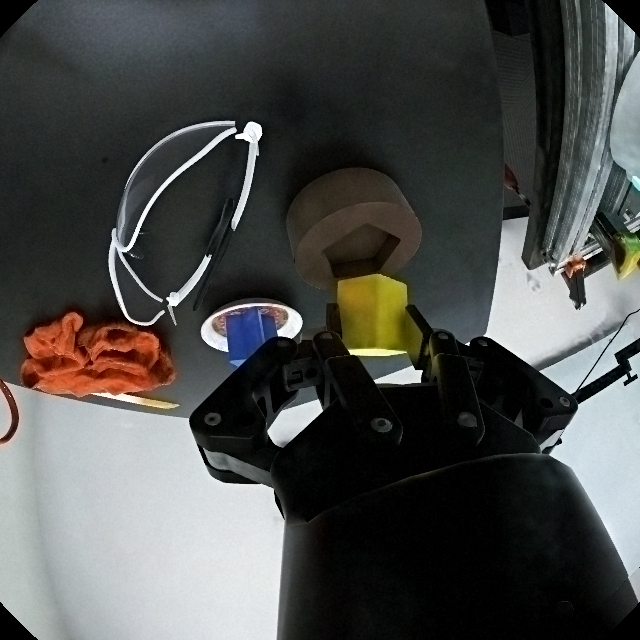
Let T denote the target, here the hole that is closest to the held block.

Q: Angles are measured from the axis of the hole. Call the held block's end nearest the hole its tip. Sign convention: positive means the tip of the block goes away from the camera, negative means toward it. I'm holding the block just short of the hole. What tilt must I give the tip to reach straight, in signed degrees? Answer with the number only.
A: 10
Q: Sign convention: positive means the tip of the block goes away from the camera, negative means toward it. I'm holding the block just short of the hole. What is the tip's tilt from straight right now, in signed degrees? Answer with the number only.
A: -10
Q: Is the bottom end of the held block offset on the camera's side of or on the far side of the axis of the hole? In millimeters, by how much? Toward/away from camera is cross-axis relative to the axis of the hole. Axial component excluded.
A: 20.0 mm to the far side
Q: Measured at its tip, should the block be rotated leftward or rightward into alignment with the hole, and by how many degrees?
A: Leftward, 19°
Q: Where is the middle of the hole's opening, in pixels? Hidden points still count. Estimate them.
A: (360, 253)
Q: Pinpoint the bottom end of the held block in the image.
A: (371, 286)
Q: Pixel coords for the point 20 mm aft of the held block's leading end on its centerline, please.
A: (371, 319)
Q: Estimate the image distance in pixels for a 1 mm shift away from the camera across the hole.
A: 1.1
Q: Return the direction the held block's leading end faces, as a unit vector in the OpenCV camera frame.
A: [0.04, -0.98, 0.21]
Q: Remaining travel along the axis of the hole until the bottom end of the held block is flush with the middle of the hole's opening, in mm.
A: 10.1 mm
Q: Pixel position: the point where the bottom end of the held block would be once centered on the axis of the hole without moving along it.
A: (366, 267)
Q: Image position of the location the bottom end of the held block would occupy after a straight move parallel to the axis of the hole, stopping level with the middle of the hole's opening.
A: (366, 272)
